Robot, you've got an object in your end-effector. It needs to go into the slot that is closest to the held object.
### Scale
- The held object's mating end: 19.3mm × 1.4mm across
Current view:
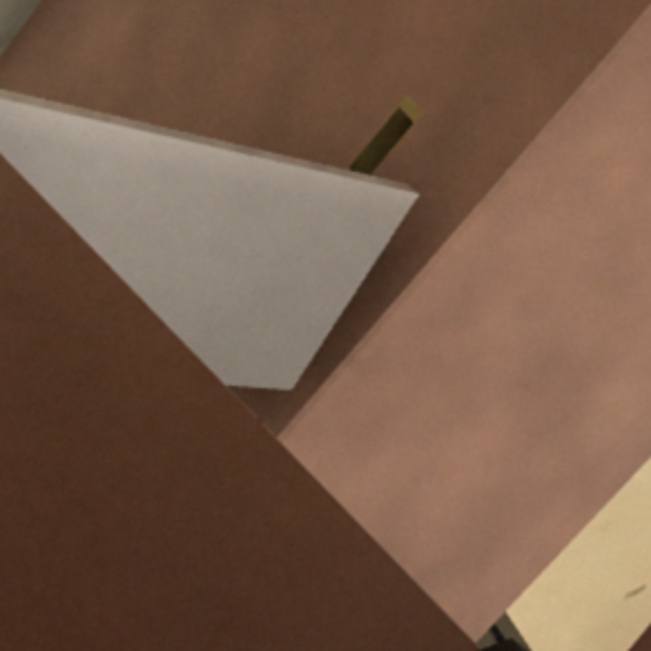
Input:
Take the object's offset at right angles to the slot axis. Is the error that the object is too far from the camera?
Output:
No

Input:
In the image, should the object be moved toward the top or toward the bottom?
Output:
Top

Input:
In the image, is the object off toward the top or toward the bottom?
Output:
Bottom

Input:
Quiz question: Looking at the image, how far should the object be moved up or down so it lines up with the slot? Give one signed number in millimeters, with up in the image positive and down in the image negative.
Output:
+5 mm

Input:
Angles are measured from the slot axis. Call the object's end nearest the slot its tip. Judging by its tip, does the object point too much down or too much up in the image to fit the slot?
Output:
up

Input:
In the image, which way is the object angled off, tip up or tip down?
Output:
Tip up

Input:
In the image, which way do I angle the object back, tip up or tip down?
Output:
Tip down

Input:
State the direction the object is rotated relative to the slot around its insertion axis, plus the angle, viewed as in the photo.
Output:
counterclockwise, 6°

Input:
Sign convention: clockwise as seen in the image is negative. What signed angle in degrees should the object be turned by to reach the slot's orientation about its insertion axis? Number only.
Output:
-6

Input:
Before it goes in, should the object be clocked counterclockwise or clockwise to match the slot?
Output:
clockwise

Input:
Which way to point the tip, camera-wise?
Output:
Toward the camera.

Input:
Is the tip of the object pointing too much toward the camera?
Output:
No

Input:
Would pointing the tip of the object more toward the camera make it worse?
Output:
No
